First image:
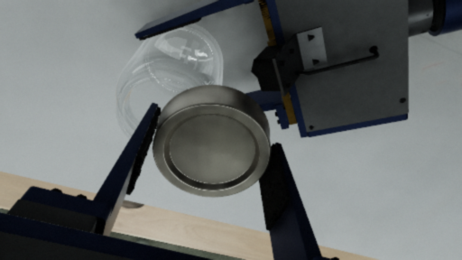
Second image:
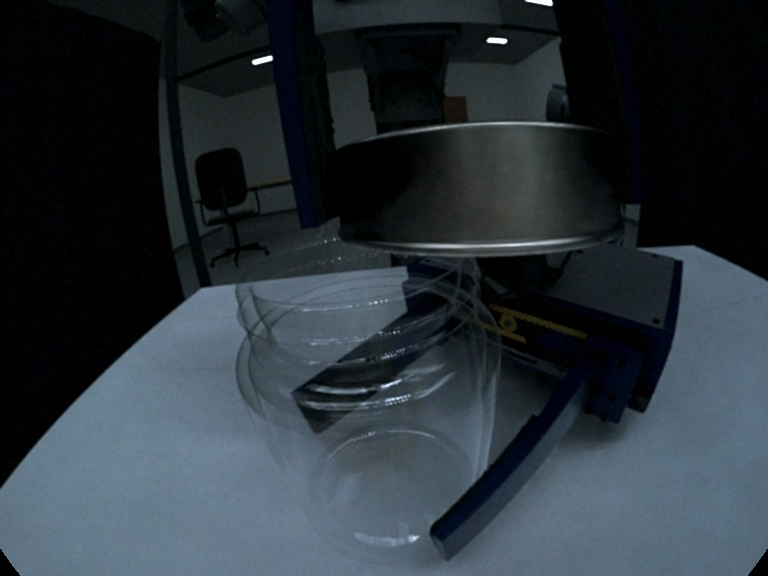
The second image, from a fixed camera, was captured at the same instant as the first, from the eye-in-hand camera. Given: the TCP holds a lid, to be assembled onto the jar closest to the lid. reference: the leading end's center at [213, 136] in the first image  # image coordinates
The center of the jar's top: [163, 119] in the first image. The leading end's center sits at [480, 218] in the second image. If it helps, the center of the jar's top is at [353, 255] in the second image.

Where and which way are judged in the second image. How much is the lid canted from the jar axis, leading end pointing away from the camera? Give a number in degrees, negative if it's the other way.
-1
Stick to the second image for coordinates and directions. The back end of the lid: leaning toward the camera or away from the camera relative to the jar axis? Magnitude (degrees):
Away, 1 degree
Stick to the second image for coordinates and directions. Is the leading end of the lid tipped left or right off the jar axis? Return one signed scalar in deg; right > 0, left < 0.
+1
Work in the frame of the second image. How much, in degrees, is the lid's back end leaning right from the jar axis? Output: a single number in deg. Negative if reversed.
-1
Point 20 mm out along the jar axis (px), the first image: [157, 137]
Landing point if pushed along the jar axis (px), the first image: [213, 130]
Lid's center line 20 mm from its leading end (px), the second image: [474, 141]
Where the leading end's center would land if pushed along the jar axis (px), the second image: [481, 241]
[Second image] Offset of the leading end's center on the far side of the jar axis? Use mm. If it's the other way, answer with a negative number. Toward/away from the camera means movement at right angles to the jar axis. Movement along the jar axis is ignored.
+5.6
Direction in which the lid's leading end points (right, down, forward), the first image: [-0.01, -0.54, 0.84]
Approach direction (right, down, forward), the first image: [-0.01, -0.57, 0.82]
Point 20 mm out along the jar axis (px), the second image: [342, 176]
